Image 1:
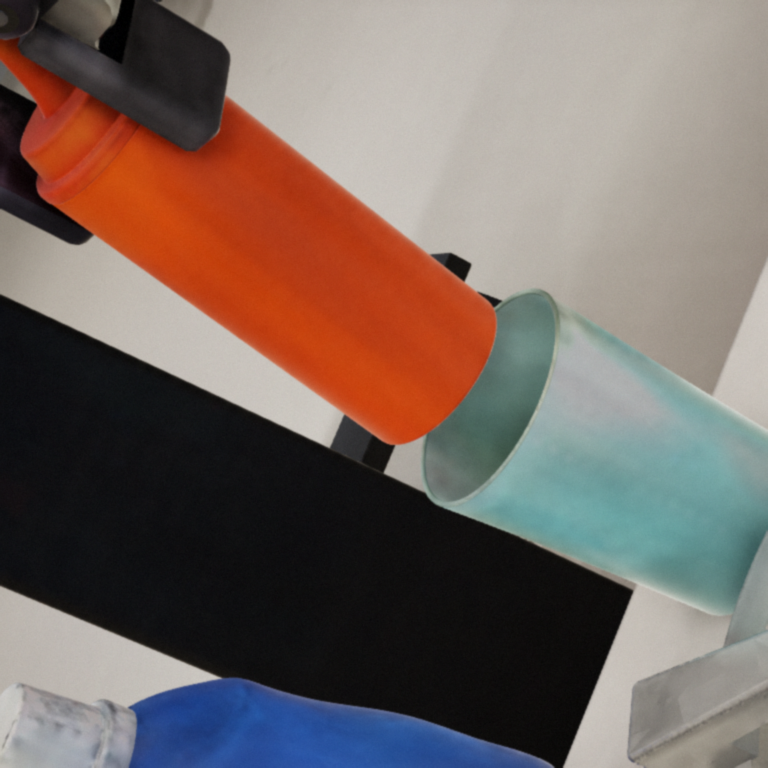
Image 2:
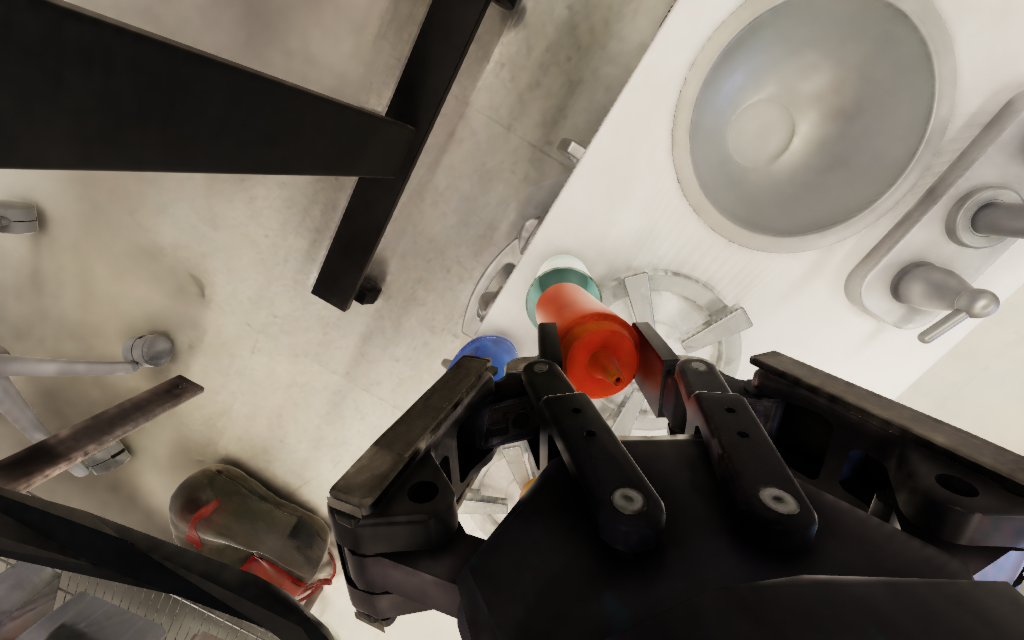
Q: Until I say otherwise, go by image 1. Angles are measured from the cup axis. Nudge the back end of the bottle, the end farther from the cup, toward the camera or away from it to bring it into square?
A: Away from it
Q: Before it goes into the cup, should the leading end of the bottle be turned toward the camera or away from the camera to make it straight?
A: toward
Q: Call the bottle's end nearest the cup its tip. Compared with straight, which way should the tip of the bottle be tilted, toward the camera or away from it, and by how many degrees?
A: Toward the camera, 3°
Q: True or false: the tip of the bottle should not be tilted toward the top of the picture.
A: False
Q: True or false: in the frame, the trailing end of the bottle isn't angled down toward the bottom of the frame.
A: True
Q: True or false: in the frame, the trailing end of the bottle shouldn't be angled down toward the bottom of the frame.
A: False
